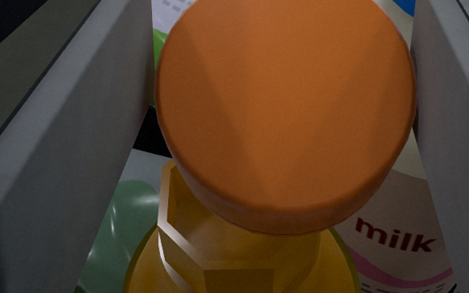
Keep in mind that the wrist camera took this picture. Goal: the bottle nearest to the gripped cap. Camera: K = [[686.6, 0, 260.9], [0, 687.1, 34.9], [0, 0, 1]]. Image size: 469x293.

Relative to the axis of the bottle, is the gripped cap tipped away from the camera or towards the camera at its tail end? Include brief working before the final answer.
If it were straight, the gripped cap would be seen about 36° from end-on
It's seen about 17° from end-on
Its tail end leans 36 - 17 = 19° towards the camera, so its leading end points away from the camera
Answer: towards
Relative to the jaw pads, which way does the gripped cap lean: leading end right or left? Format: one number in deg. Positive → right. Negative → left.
0
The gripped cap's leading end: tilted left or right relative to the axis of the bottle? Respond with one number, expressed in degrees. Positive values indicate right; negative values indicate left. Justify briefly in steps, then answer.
Leading end at (283, 121)
10 mm back along its center line: (284, 99)
If it were straight, that would be at (285, 77)
The difference has a component of 1.6 px left
At about 7.59 px/mm, that's 1.6 / 7.59 = 0.2 mm
Its tail end leans asin(0.2 / 10) = 1° that way, so its leading end points right
Answer: +1
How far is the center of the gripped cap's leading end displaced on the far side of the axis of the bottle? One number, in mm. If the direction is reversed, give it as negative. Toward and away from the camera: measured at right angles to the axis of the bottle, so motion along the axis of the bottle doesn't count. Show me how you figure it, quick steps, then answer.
Leading end at (283, 121), bottle at (238, 193)
Gap along the axis ≈ 16.9 mm
Pushed straight on, it lands at (279, 182)
Its miss has a component of 11.2 px away from the camera
Scale that way ≈ 5.51 px/mm
Offset = 11.2 / 5.51 = 2.0 mm
Answer: +2.0
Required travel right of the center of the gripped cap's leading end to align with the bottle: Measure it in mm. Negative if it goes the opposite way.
-6.6
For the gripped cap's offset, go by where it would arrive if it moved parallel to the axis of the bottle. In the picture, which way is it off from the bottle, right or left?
right
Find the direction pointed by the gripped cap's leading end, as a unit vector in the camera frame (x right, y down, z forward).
[0.02, 0.40, 0.92]
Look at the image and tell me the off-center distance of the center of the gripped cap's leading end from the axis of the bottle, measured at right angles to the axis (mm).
6.9 mm
